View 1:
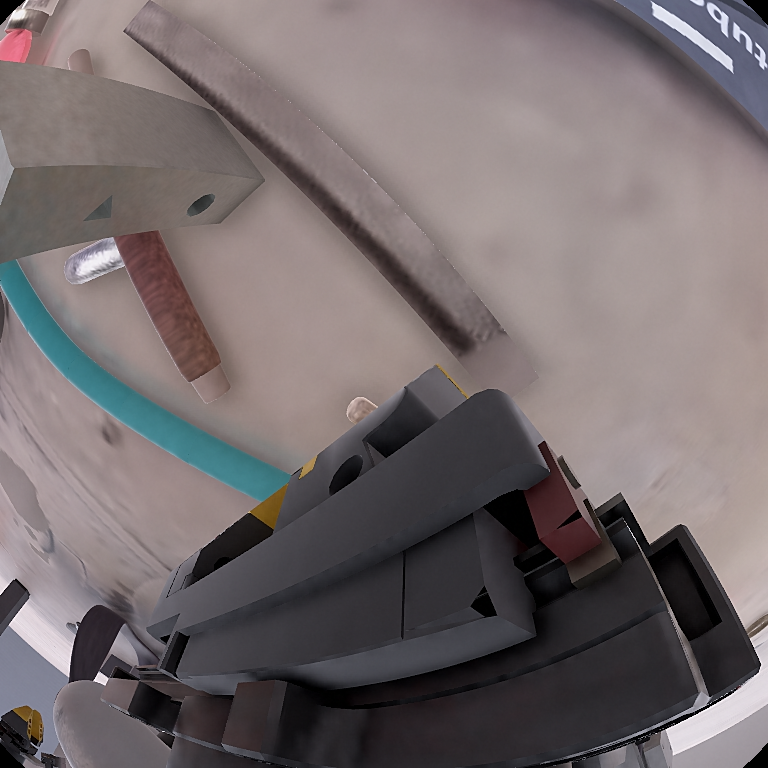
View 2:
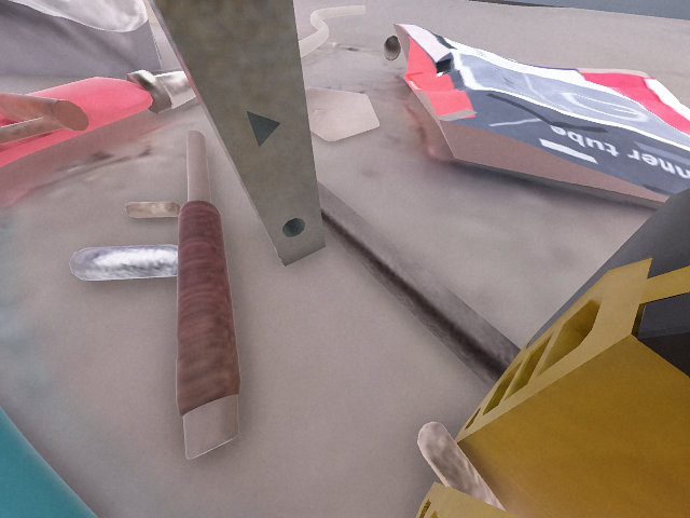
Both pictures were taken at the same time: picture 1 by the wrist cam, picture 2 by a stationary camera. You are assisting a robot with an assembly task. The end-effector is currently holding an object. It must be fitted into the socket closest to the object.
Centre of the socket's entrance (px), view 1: (200, 205)
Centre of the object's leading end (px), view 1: (353, 406)
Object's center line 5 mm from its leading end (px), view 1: (365, 414)
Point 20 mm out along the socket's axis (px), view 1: (237, 259)
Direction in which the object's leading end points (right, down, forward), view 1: [-0.68, -0.50, -0.54]
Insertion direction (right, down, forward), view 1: [-0.56, -0.78, -0.27]
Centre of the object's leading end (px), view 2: (429, 434)
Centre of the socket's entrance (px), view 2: (294, 228)
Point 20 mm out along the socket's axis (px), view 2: (318, 265)
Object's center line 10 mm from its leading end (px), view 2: (455, 470)
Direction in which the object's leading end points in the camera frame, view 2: [-0.60, -0.80, 0.06]
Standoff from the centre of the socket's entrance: 73.0 mm
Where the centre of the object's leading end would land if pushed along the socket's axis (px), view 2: (296, 231)
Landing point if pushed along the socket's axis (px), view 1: (207, 203)
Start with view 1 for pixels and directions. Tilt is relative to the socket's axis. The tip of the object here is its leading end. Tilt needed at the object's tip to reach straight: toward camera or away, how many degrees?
Away, 16°
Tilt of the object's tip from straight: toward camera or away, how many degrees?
Toward, 16°
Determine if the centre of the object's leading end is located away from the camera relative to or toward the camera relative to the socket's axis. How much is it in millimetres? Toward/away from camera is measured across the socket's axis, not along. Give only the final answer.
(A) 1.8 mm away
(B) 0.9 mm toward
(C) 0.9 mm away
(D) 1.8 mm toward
A
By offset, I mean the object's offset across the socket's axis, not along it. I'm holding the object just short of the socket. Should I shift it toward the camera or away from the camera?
I should shift it toward the camera.
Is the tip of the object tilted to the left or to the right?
The tip is tilted to the left.
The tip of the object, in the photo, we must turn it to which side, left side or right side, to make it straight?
right
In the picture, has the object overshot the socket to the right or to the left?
It has overshot to the right.
